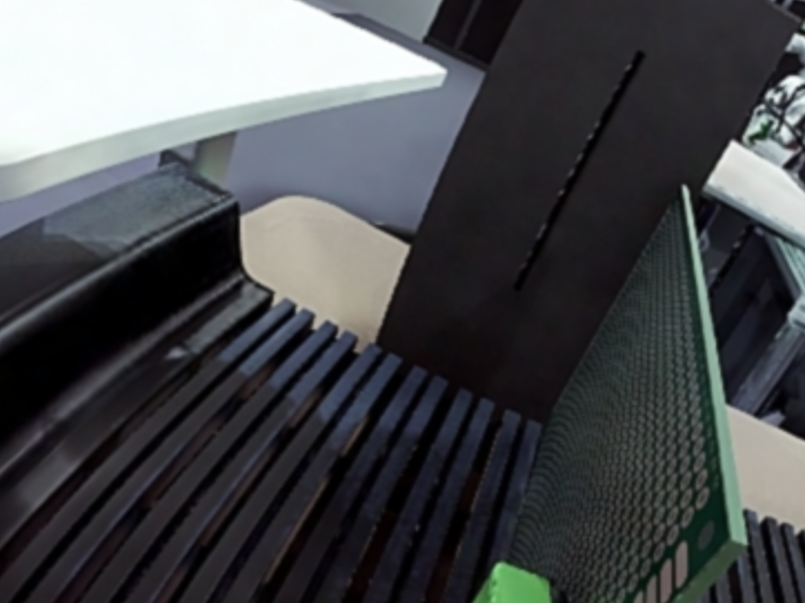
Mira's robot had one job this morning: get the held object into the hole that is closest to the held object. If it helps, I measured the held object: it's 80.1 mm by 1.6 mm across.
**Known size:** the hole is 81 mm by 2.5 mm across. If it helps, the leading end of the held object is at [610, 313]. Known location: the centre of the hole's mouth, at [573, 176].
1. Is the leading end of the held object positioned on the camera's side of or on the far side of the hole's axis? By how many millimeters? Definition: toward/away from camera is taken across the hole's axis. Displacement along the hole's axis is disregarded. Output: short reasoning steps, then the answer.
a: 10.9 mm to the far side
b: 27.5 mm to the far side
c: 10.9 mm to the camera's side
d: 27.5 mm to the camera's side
Leading end at [610, 313], hole at [573, 176]
Gap along the axis ≈ 23.6 mm
Pushed straight in, it lands at [615, 281]
Its miss has a component of 88.7 px away from the camera
Scale that way ≈ 3.23 px/mm
Offset = 88.7 / 3.23 = 27.5 mm
Final answer: b

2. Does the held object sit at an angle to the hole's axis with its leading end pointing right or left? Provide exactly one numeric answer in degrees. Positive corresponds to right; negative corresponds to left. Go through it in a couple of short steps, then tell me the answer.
Leading end at [610, 313]
50 mm back along its center line: [591, 416]
If it were straight, that would be at [595, 419]
The difference has a component of 4.0 px left
At about 5.05 px/mm, that's 4.0 / 5.05 = 0.8 mm
Its rear end leans asin(0.8 / 50) = 1° that way, so its leading end points right
Final answer: 1

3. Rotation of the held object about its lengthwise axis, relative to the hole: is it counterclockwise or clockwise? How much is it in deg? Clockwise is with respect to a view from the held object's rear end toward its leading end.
0 degrees

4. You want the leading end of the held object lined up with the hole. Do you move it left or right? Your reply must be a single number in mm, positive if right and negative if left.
-20.7

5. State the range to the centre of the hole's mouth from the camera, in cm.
18.2 cm

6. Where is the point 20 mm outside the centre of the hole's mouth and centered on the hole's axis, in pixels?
[564, 192]

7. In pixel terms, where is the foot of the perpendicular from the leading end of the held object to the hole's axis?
[562, 196]
